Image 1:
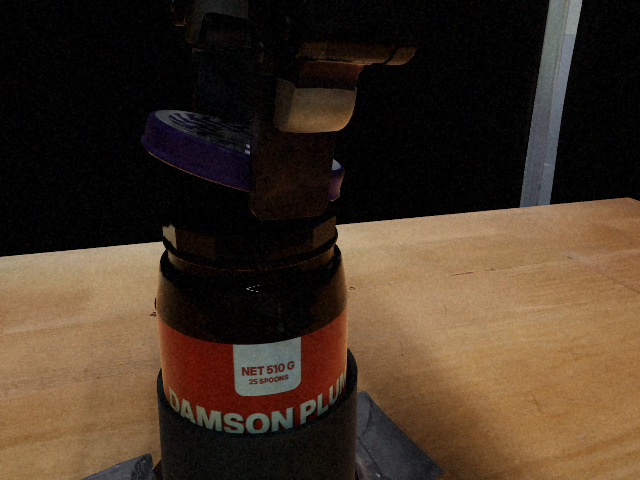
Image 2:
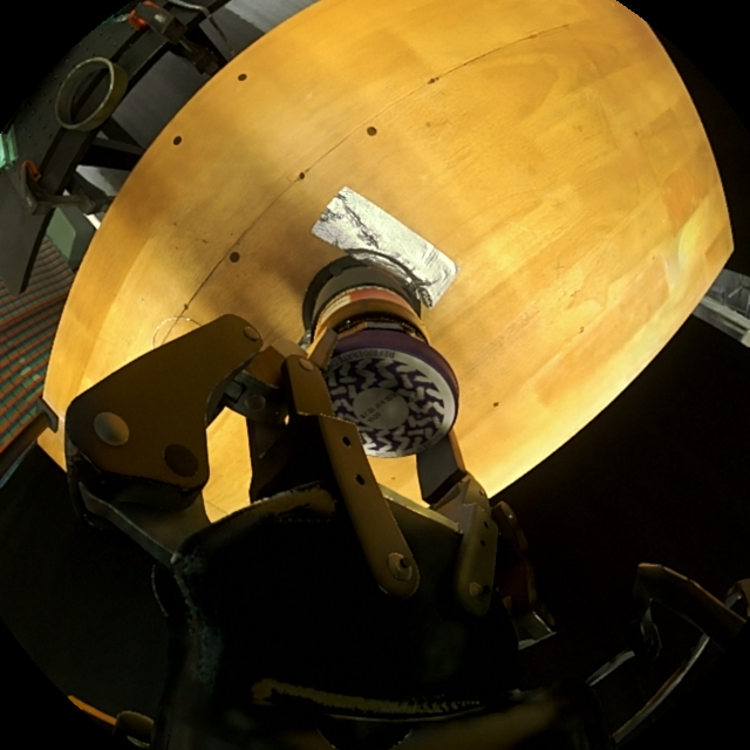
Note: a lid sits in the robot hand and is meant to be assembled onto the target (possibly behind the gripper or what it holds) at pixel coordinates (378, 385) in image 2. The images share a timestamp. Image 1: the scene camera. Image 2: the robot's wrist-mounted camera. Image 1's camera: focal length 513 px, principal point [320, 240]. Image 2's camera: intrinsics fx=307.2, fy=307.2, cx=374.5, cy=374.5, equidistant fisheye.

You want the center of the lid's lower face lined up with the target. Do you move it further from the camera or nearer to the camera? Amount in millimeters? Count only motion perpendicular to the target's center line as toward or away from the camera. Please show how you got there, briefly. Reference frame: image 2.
Image 2: leading end at [382, 396], target at [378, 385]
Image 1: leading end at [244, 166], target at [251, 207]
Let g be the gap along the axis, d the offset away from image 2's camera, and s the offset to the right in image 2
s ≈ 1.2 mm
In image 2 it looks 5.3 mm out along the axis: 0.49 g + 0.87 d - 0.01 s = 5.3
In image 1 it looks 13.6 mm out along the axis: 0.95 g + 0.29 d + 0.11 s = 13.6
Solving: g = 14.9 mm, d = -2.3 mm
Answer: 2.3 mm further

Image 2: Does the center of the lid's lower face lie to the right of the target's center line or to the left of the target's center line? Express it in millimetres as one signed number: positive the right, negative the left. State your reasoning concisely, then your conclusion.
Leading end at [382, 396], target at [378, 385]
Gap along the axis ≈ 14.8 mm
Pushed straight on, it lands at [379, 380]
Its miss has a component of 2.4 px to the right
Scale that way ≈ 2.05 px/mm
Offset = 2.4 / 2.05 = 1.2 mm
Answer: 1.2

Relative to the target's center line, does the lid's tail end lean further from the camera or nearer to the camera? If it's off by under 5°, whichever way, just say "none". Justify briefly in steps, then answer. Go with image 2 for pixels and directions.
Leading end at [382, 396]
10 mm back along its center line: [380, 411]
If it were straight, that would be at [385, 408]
The difference has a component of 2.6 px further from the camera
At about 1.98 px/mm, that's 2.6 / 1.98 = 1.3 mm
Its tail end leans asin(1.3 / 10) = 7° that way, so its leading end points nearer to the camera
Answer: further

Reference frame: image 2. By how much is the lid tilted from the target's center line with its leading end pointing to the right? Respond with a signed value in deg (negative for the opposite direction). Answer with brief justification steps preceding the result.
Leading end at [382, 396]
10 mm back along its center line: [380, 411]
If it were straight, that would be at [385, 408]
The difference has a component of 6.1 px to the left
At about 2.39 px/mm, that's 6.1 / 2.39 = 2.6 mm
Its tail end leans asin(2.6 / 10) = 15° that way, so its leading end points to the right
Answer: 15
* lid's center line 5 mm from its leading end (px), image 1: [247, 152]
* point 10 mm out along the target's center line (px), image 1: [250, 179]
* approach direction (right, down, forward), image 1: [-0.02, 0.93, 0.37]
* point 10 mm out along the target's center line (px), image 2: [380, 395]
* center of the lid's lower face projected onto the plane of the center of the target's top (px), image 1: [245, 208]
